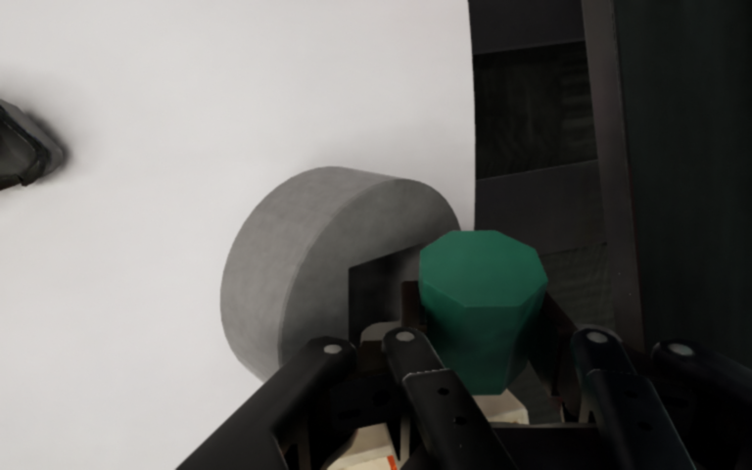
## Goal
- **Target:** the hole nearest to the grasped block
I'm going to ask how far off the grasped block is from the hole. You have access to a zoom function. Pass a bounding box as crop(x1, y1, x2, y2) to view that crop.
crop(260, 100, 590, 430)
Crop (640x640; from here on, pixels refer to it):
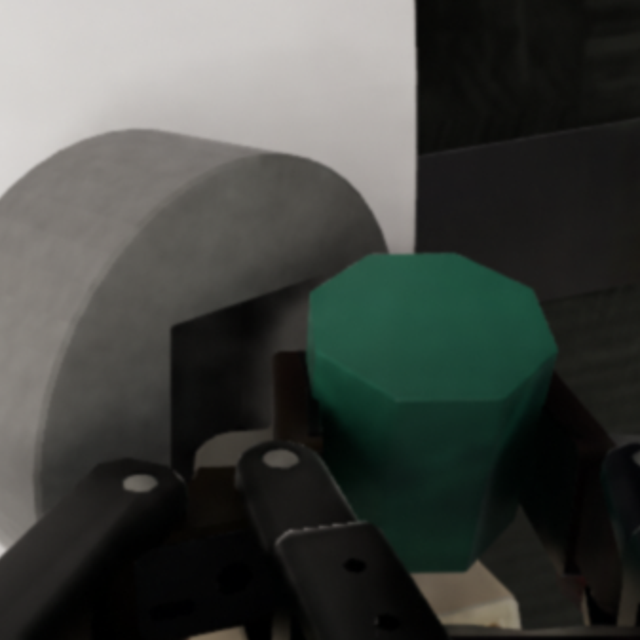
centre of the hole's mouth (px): (250, 403)
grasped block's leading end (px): (332, 359)
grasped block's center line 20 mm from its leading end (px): (422, 414)
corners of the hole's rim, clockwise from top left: (169, 324), (323, 274), (315, 465), (171, 542)
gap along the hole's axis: 9.7 mm
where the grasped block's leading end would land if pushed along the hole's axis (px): (292, 344)
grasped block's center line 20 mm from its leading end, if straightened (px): (424, 394)

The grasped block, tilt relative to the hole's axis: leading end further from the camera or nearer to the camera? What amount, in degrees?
nearer, 7 degrees

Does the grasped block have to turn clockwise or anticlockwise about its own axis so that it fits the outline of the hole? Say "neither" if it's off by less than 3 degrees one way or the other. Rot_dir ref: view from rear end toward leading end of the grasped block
clockwise

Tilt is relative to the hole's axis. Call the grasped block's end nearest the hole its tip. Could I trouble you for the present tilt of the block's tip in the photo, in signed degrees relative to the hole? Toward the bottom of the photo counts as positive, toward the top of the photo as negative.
-9°

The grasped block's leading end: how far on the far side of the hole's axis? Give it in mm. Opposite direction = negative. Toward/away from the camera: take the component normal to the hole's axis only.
5.2

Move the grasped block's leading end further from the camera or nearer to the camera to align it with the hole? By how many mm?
nearer, 5.2 mm
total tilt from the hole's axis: 11 degrees
